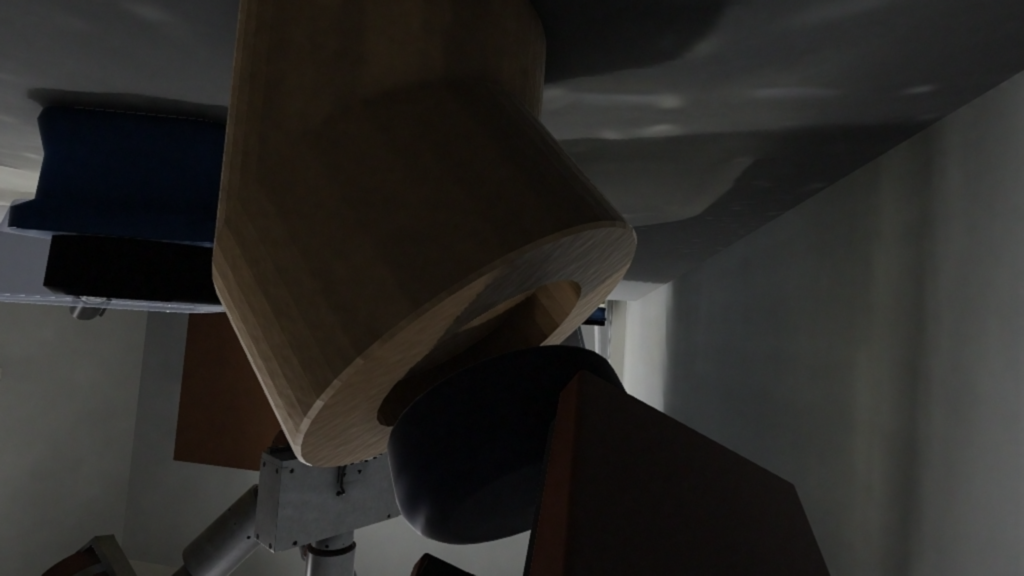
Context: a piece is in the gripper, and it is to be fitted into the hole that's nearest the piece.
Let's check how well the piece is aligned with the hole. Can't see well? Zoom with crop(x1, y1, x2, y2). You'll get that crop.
crop(160, 76, 660, 576)
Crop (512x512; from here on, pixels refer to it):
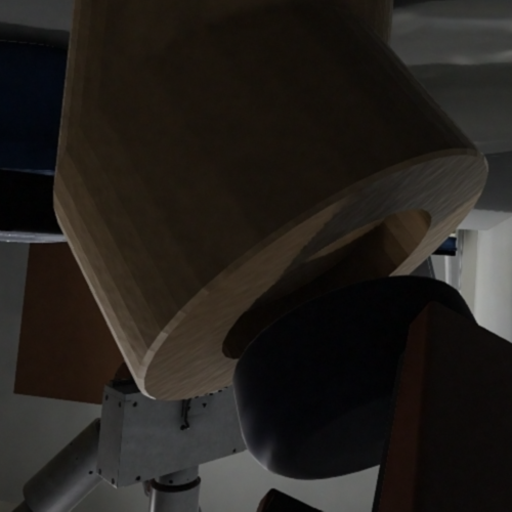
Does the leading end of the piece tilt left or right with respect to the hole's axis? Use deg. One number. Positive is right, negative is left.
11.5
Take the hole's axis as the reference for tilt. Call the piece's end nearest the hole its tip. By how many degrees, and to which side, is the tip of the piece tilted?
11.5° to the right
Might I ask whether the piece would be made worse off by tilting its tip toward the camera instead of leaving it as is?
No
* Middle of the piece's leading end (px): [353, 349]
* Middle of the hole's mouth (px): [333, 287]
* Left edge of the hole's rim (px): [228, 358]
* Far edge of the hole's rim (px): [345, 309]
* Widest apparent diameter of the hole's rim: 249 px
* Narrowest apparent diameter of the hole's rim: 63 px
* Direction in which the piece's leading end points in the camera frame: [-0.33, -0.71, 0.63]
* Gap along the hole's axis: 8.9 mm
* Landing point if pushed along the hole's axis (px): [319, 297]
